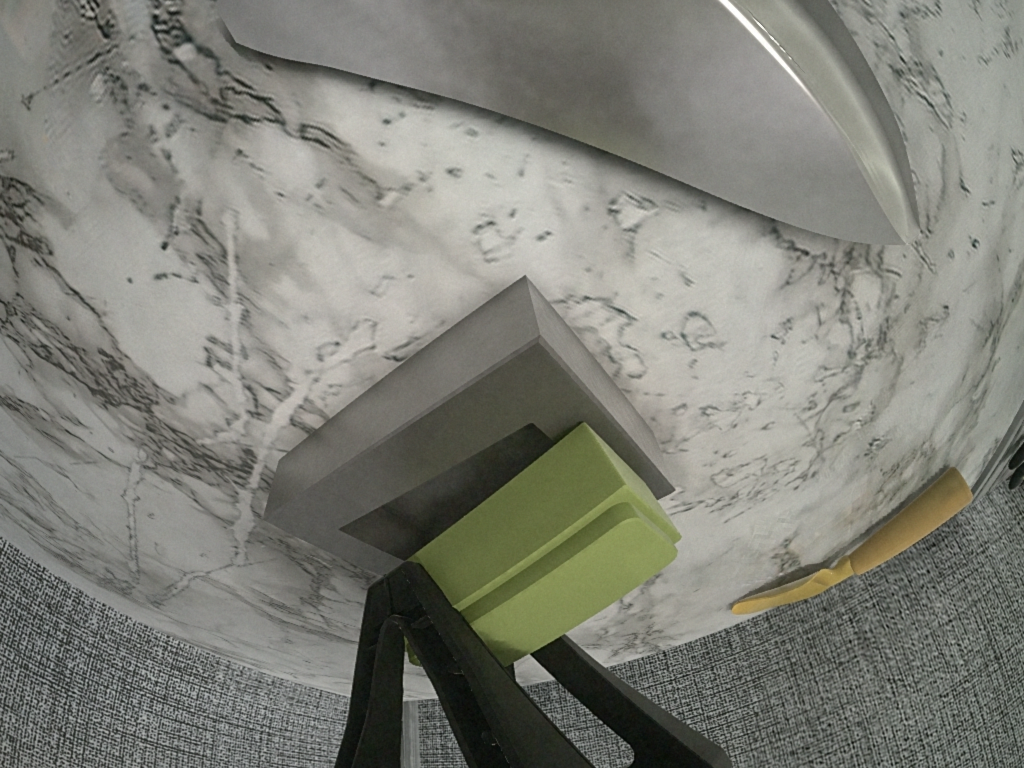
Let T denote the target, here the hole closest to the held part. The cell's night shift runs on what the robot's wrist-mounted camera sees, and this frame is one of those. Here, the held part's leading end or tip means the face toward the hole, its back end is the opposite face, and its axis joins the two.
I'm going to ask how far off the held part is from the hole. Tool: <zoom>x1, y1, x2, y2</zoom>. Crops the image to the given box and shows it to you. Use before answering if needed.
<zoom>220, 178, 810, 768</zoom>
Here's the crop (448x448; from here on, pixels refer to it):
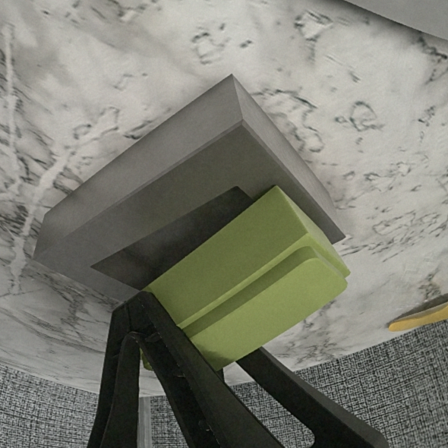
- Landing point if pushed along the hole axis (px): x=220, y=250
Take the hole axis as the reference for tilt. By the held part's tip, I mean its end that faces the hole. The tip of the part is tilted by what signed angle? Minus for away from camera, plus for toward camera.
-8°
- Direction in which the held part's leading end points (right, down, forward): [-0.28, -0.53, 0.80]
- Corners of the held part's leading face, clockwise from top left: x=119, y=305, x=276, y=184, x=322, y=231, x=185, y=328
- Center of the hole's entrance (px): x=185, y=254
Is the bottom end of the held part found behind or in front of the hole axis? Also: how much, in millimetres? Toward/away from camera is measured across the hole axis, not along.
1.2 mm in front
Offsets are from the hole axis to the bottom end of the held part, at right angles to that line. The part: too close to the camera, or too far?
Too close
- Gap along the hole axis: 8.1 mm
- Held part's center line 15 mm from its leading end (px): x=237, y=310
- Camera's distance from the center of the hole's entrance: 11.5 cm
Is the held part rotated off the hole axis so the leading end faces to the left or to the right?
Left
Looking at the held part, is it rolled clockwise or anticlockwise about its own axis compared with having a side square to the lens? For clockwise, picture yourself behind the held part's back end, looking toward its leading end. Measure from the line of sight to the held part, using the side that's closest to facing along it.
Anticlockwise
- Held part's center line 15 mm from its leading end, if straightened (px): x=227, y=314
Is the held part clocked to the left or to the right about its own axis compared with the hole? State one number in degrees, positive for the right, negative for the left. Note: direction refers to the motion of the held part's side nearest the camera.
0
